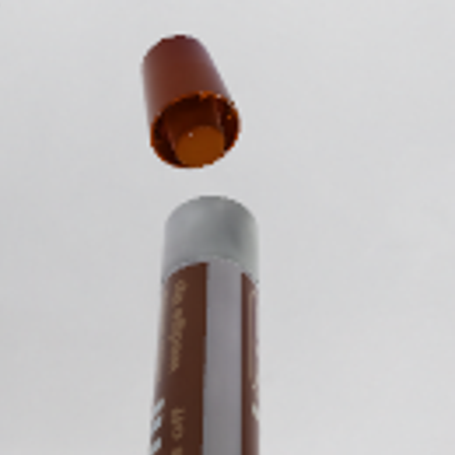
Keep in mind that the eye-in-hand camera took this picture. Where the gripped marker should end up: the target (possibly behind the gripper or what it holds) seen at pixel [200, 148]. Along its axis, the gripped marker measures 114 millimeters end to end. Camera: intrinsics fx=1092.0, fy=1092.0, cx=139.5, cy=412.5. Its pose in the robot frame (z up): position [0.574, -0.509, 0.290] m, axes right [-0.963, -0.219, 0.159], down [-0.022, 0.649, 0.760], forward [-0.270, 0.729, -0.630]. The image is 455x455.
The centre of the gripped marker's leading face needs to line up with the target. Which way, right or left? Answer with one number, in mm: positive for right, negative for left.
2.8
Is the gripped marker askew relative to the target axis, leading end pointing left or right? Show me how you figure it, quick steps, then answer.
Leading end at (211, 232)
30 mm back along its center line: (207, 352)
If it were straight, that would be at (247, 351)
The difference has a component of 38.2 px left
At about 6.05 px/mm, that's 38.2 / 6.05 = 6.3 mm
Its rear end leans asin(6.3 / 30) = 12° that way, so its leading end points right
Final answer: right
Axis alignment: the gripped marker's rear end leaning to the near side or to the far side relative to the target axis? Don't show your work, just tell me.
near side
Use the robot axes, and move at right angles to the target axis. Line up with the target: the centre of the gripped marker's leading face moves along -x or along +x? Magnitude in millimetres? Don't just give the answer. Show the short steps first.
Move right ≈ 2.8 mm, along [-0.87, -0.49, 0.00]
Move to the far side ≈ -3.0 mm, along [-0.49, 0.87, 0.00]
x: 2.8 × -0.87 + -3.0 × -0.49 = -1.0 mm
Final answer: -x, 1.0 mm
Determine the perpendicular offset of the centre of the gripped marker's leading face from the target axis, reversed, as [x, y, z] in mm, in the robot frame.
[-1.0, -3.9, 0.0]
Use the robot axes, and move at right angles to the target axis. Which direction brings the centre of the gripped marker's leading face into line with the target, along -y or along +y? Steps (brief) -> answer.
Move right ≈ 2.8 mm, along [-0.87, -0.49, 0.00]
Move to the far side ≈ -3.0 mm, along [-0.49, 0.87, 0.00]
y: 2.8 × -0.49 + -3.0 × 0.87 = -4.0 mm
Final answer: -y
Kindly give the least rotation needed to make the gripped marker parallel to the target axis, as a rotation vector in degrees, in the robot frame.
[3, -12, 0]
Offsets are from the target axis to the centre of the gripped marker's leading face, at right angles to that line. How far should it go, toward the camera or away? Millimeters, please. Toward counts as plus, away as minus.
+3.0 mm
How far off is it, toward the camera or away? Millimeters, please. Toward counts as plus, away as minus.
-3.0 mm
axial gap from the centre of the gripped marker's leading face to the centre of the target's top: 20.1 mm
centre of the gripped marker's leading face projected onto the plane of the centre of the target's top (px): (190, 164)
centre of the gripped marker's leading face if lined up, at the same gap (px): (222, 216)
